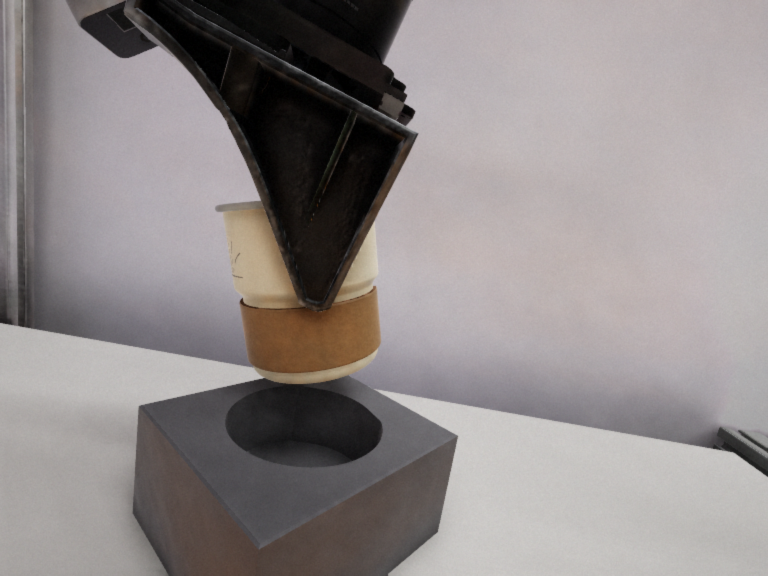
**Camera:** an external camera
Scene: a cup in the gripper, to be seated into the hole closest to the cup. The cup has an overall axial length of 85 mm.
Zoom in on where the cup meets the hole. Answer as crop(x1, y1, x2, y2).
crop(150, 290, 410, 550)
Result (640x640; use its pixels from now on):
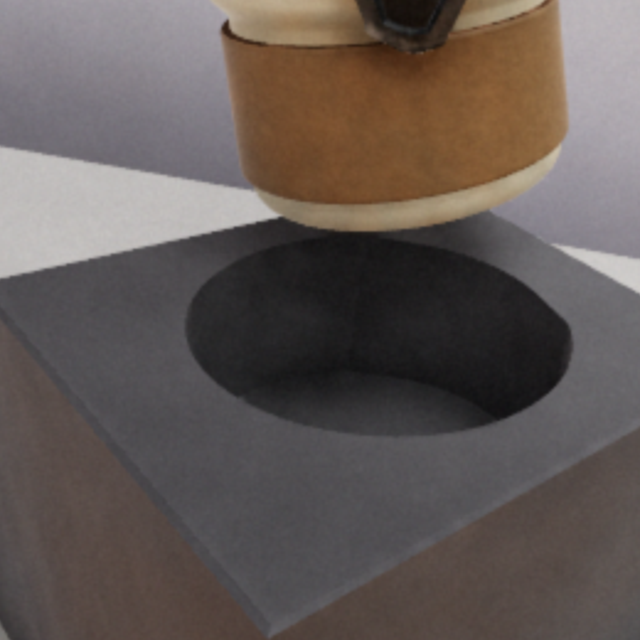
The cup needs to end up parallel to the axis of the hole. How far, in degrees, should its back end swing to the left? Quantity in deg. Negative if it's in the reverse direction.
-13
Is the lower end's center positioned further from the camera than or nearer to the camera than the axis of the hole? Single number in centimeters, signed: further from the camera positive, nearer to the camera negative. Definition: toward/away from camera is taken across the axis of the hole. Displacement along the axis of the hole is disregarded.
3.10
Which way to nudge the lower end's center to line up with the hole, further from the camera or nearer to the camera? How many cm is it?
3.10 cm nearer
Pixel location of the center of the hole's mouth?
(386, 318)
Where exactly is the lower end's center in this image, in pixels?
(412, 174)
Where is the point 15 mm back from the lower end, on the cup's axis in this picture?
(405, 108)
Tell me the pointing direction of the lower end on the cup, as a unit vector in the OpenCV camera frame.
[0.07, 0.98, 0.20]
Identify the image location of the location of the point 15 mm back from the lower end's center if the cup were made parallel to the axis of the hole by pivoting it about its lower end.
(421, 108)
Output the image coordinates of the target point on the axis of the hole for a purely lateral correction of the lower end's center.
(398, 234)
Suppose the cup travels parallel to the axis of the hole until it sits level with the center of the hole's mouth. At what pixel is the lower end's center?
(402, 247)
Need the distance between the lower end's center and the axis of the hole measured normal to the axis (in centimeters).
3.10
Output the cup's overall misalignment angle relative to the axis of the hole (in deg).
13
